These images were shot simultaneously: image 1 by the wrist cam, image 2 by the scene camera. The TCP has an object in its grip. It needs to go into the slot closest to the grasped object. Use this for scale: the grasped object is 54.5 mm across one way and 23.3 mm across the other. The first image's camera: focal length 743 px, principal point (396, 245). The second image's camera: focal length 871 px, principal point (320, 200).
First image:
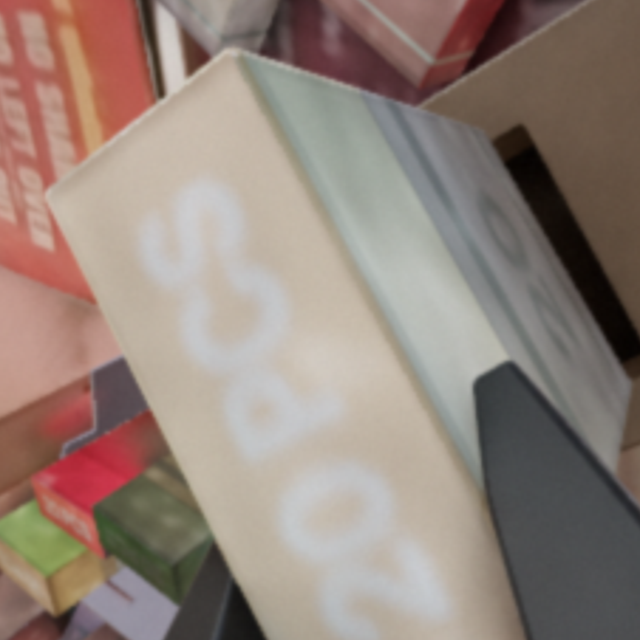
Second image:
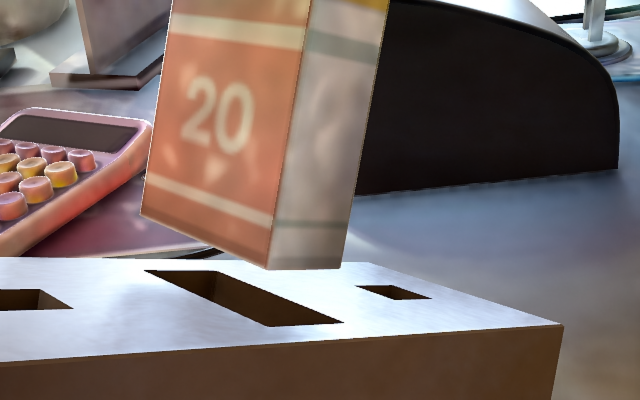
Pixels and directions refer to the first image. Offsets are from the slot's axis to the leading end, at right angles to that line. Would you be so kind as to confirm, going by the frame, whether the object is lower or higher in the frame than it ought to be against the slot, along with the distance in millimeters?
Lower, 2.0 mm
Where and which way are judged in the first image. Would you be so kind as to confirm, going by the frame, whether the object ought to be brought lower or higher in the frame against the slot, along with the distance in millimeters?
Higher, 2.0 mm
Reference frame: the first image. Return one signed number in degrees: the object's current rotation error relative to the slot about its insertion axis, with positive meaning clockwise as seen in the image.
-2
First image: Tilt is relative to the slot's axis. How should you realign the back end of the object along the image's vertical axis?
Tilt it up
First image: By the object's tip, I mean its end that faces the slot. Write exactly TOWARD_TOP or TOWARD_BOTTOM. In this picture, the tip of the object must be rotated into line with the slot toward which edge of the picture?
TOWARD_BOTTOM
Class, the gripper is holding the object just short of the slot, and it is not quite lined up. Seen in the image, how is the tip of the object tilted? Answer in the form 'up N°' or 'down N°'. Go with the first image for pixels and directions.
up 2°
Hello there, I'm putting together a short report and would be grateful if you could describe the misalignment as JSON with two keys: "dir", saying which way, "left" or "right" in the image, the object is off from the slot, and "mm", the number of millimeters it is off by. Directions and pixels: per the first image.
{"dir": "left", "mm": 3.4}
